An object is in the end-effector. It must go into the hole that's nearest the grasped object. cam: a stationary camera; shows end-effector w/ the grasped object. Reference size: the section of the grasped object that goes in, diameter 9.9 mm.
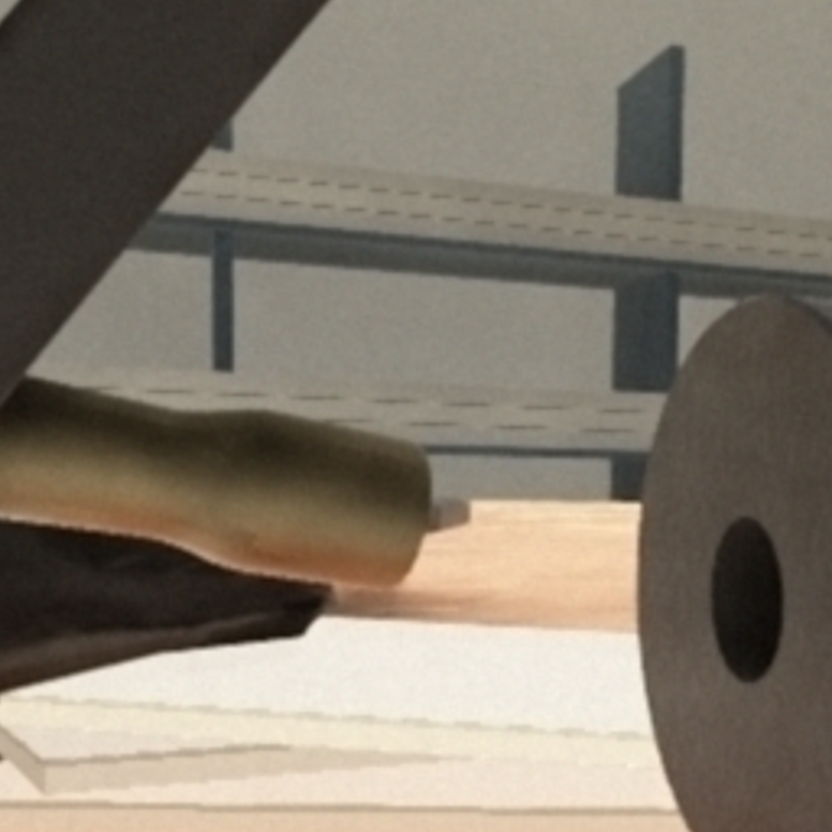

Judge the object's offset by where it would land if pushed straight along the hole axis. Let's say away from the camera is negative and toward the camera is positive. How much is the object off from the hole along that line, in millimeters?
-1.2 mm
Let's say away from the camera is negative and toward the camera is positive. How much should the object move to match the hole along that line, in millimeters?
+1.2 mm
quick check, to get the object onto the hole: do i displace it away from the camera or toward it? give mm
toward the camera, 1.2 mm
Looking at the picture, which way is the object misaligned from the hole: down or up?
Up
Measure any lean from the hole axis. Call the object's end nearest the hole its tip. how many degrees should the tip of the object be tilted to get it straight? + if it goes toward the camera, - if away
+8°
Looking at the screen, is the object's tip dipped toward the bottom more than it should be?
Yes
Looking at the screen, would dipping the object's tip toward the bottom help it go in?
No
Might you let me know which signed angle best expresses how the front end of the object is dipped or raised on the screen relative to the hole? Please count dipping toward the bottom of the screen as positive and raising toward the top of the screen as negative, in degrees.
+10°
